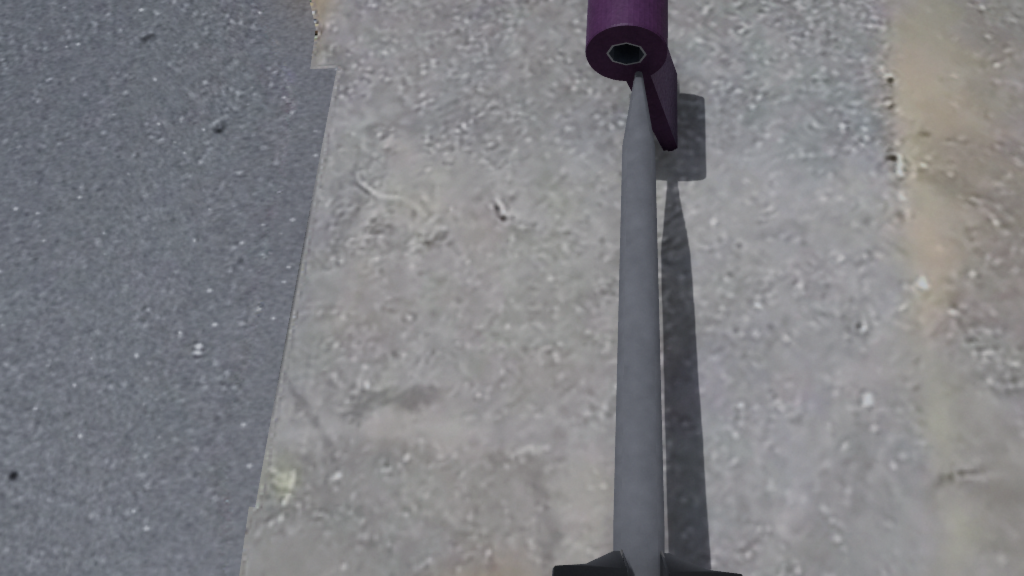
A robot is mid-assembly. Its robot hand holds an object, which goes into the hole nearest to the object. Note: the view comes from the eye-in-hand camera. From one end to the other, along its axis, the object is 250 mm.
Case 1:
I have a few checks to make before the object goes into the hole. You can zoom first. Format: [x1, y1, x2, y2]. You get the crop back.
[520, 0, 690, 170]
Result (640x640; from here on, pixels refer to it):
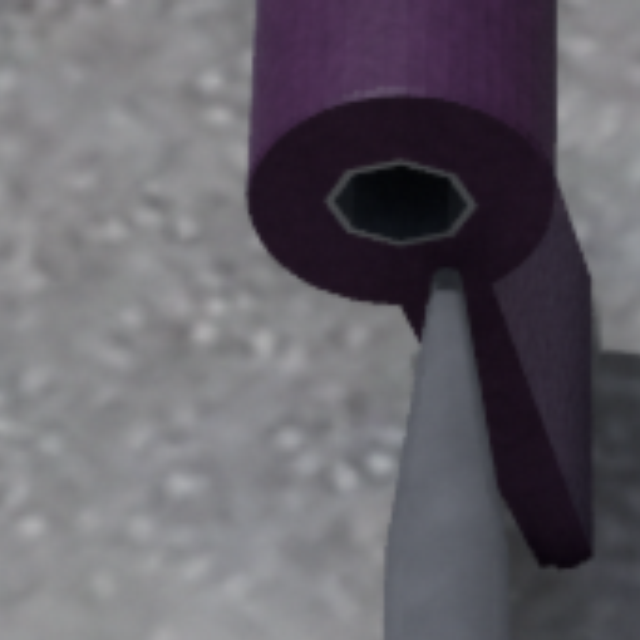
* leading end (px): [446, 277]
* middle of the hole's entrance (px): [400, 203]
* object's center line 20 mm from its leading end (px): [445, 493]
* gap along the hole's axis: 1 mm
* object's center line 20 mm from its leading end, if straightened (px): [442, 507]
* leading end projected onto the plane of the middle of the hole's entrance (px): [446, 268]
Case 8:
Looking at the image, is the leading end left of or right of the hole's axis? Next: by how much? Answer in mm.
3 mm right
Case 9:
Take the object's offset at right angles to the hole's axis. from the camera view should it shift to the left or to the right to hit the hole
to the left
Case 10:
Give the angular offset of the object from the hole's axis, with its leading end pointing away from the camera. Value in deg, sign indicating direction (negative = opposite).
4
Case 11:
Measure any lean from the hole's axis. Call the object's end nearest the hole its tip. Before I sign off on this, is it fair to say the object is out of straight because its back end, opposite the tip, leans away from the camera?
No
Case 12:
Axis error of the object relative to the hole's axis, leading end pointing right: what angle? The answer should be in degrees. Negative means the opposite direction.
-1
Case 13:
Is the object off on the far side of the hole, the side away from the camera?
Yes
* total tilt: 4 degrees
